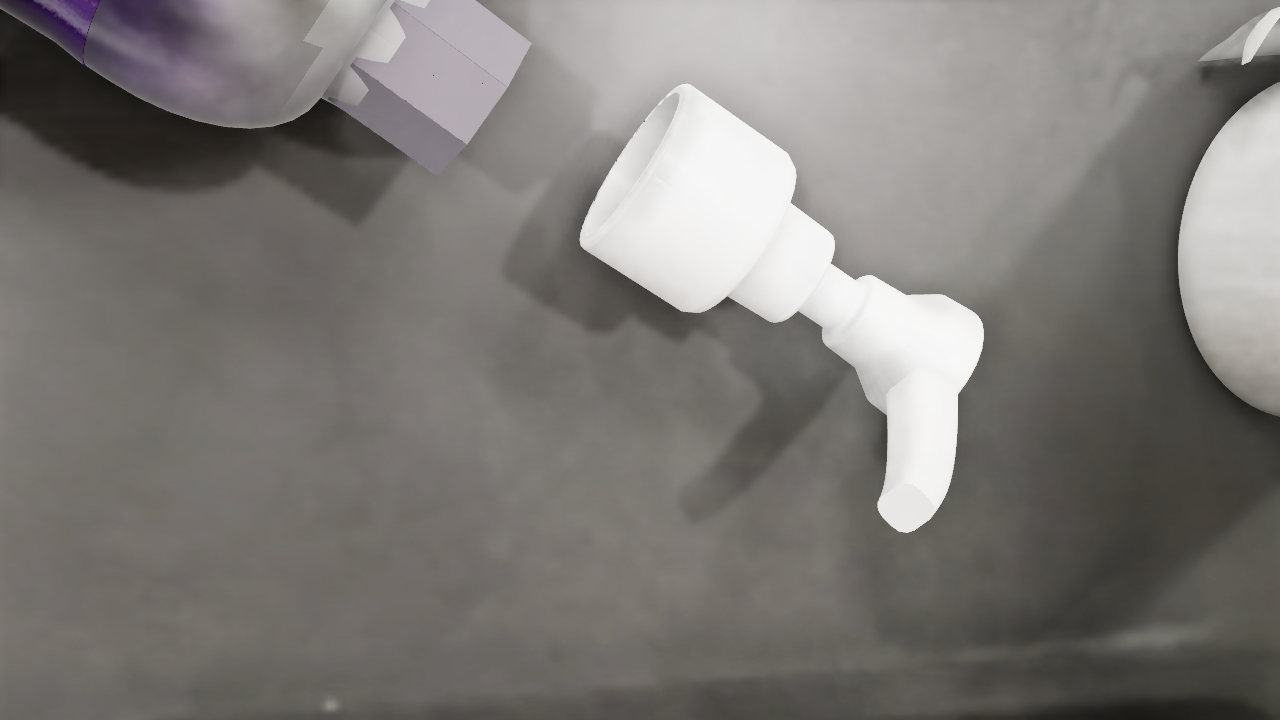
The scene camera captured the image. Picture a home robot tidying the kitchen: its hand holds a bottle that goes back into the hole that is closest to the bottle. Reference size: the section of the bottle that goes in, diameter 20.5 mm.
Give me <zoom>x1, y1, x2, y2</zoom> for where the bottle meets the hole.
<zoom>190, 0, 770, 580</zoom>
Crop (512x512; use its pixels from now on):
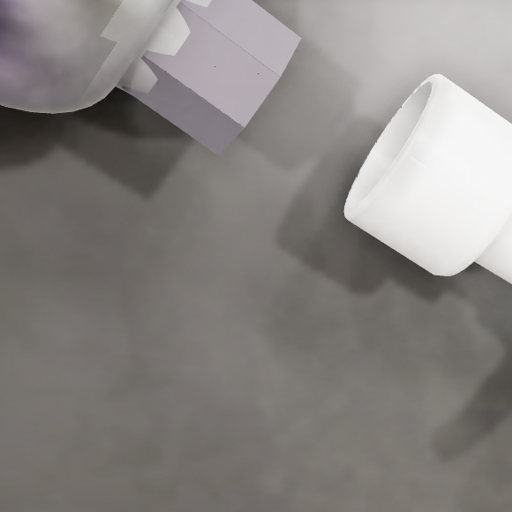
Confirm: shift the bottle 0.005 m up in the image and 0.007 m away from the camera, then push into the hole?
No. Tilt the bottle's tail end 3 degrees down in the image and 4 degrees away from the camera, pivoting on its leading end. Then make that move, and push it straight in.
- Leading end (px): (258, 94)
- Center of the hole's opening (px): (389, 145)
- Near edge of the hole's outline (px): (400, 151)
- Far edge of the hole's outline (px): (379, 139)
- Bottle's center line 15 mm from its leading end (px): (170, 30)
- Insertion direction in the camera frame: [0.82, 0.51, 0.25]
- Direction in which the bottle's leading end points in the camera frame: [0.78, 0.53, 0.33]
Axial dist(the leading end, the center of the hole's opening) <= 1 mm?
No
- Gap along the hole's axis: 0.021 m
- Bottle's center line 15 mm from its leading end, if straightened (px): (168, 35)
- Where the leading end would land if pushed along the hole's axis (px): (379, 173)
